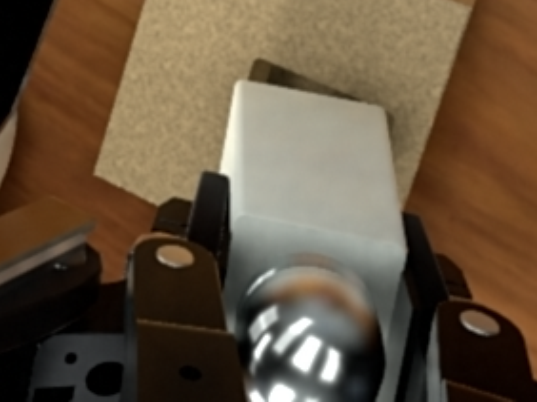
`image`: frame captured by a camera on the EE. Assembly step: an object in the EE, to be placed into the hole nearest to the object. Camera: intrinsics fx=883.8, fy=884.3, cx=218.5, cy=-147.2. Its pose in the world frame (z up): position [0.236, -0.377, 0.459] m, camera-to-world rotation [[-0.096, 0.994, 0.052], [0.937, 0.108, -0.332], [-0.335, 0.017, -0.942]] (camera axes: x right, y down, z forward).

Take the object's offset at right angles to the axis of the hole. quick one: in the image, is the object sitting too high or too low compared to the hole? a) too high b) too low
a
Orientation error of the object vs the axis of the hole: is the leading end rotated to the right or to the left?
Left
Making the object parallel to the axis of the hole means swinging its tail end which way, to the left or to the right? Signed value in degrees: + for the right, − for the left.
-16
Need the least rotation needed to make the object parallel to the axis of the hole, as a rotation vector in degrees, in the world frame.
[16, -1, 0]
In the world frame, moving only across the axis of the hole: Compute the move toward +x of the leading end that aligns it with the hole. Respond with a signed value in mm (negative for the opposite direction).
2.3
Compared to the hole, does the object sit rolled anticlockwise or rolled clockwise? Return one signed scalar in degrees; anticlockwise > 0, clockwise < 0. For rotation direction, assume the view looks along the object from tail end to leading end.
7
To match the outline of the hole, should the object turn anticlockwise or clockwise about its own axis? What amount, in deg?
Clockwise, 7°
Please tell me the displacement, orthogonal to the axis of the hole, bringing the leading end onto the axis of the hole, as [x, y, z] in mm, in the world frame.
[2.3, -1.9, 0.0]
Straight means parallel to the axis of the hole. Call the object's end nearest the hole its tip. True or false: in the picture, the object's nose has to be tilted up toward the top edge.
False
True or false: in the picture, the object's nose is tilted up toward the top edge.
True
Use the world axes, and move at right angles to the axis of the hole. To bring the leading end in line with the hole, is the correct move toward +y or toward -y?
-y
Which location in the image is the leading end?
(297, 163)
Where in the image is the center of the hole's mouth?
(301, 153)
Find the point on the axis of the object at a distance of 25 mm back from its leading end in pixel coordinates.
(300, 213)
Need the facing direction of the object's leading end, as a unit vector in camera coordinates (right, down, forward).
[0.07, -0.06, 1.00]
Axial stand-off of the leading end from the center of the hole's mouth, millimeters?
12.4 mm
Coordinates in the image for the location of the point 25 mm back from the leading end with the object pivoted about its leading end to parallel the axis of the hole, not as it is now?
(267, 205)
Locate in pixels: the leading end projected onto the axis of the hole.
(288, 171)
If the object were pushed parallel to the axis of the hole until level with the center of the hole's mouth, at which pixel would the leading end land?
(310, 146)
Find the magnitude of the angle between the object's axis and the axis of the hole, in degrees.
16°
